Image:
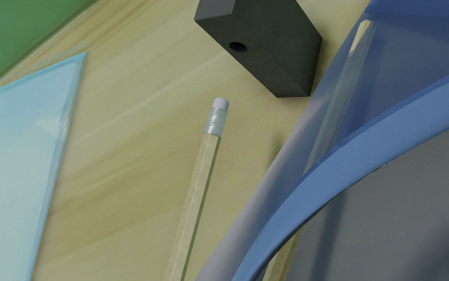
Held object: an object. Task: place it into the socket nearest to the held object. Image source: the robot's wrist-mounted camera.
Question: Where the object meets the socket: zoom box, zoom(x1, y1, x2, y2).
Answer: zoom(130, 0, 310, 180)
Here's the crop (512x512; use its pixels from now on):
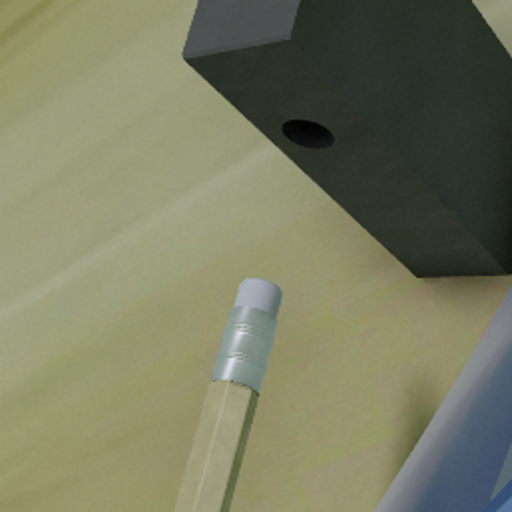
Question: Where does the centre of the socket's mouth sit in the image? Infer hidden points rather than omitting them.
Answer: (308, 134)
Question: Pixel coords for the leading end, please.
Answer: (262, 286)
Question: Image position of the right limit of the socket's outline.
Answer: (334, 141)
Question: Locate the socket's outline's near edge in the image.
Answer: (311, 121)
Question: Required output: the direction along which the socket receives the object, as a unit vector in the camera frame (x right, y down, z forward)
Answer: [0.25, -0.93, 0.26]
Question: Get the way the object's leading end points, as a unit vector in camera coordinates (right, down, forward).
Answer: [0.24, -0.92, 0.32]
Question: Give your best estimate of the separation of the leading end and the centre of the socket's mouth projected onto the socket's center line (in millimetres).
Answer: 25.0
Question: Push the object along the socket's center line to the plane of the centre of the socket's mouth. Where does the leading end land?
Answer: (300, 147)
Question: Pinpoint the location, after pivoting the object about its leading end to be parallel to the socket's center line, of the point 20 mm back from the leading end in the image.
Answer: (230, 404)
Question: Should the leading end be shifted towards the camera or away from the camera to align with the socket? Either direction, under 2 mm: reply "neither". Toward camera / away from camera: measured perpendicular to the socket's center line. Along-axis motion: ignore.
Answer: towards
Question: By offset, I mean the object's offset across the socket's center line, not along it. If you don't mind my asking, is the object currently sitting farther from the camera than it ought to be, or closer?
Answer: farther
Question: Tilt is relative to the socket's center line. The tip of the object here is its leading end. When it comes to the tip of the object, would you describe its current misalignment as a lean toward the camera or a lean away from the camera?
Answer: Away
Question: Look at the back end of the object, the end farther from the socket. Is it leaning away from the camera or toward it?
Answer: Toward it
